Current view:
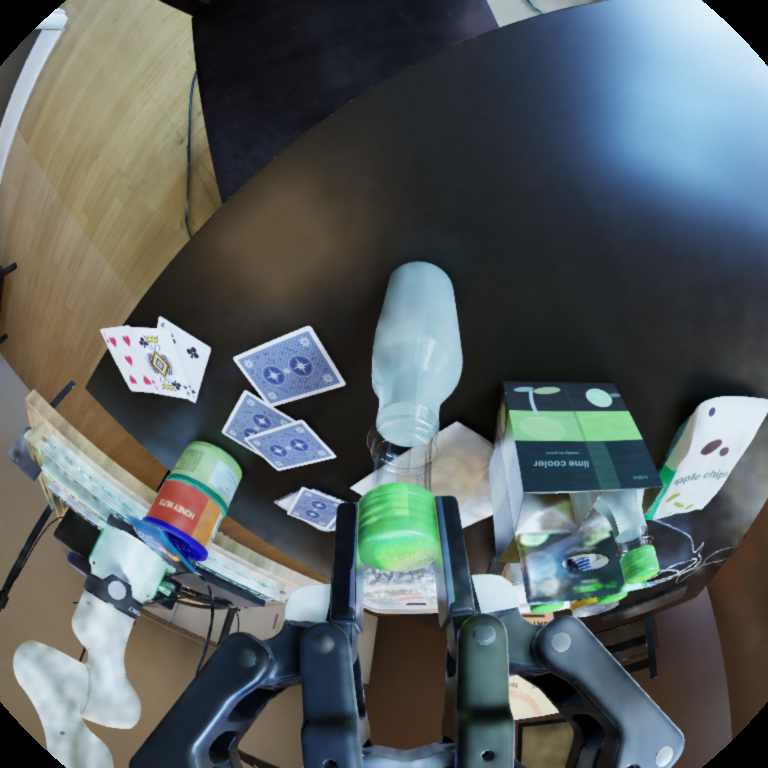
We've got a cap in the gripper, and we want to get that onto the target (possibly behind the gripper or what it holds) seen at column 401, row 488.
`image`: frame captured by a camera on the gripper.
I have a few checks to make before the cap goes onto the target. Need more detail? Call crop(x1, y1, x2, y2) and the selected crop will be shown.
crop(320, 430, 460, 570)
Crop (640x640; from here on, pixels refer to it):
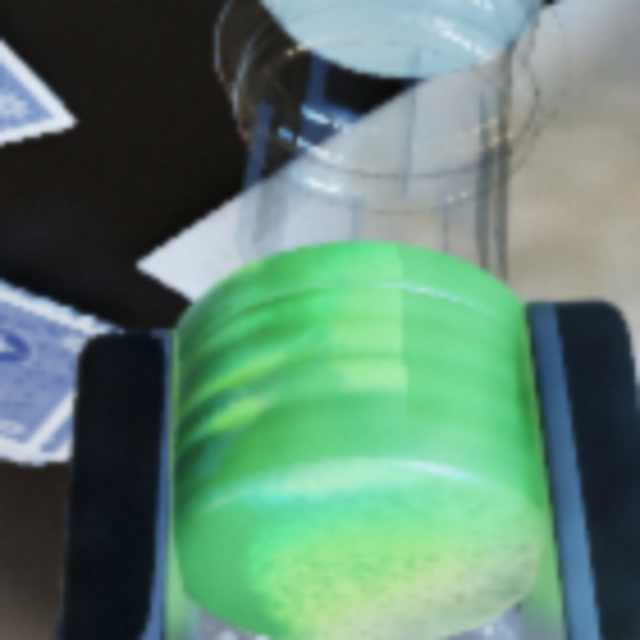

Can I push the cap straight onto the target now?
No. Swing the cap's back end 6° to the left and 7° further from the camera, pivoting on its leading end. Move the cap 1 mm further from the camera. Then guide it straight on.
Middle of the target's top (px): (370, 269)
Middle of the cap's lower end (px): (355, 356)
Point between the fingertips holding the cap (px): (350, 386)
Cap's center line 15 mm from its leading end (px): (359, 536)
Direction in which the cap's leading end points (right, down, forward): [0.01, -0.53, 0.85]
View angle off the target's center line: 56°
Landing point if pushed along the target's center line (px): (365, 261)
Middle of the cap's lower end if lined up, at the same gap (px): (360, 363)
